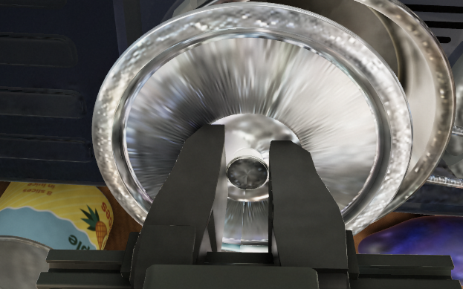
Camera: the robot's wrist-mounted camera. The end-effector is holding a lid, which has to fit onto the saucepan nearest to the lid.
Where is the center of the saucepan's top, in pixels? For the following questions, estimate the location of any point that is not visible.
(291,136)

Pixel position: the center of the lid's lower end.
(248,153)

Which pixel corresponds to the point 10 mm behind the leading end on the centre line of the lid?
(247,173)

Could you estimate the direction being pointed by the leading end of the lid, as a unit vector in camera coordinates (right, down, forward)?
[0.07, -0.59, 0.80]

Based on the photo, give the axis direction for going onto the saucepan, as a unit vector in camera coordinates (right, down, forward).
[0.06, -0.59, 0.81]

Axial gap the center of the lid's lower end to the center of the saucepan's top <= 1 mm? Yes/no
Yes

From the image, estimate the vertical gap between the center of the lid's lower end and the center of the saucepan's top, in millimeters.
1 mm

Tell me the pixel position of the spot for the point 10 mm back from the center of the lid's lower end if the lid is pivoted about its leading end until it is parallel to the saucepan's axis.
(247,173)

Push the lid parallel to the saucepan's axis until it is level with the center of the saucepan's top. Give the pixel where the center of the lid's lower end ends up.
(248,152)

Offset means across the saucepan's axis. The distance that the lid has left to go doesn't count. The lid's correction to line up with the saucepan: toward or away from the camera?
Toward

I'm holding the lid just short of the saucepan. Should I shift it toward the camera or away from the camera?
I should shift it toward the camera.

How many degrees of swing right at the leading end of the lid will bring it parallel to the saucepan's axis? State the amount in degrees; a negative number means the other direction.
-0.7
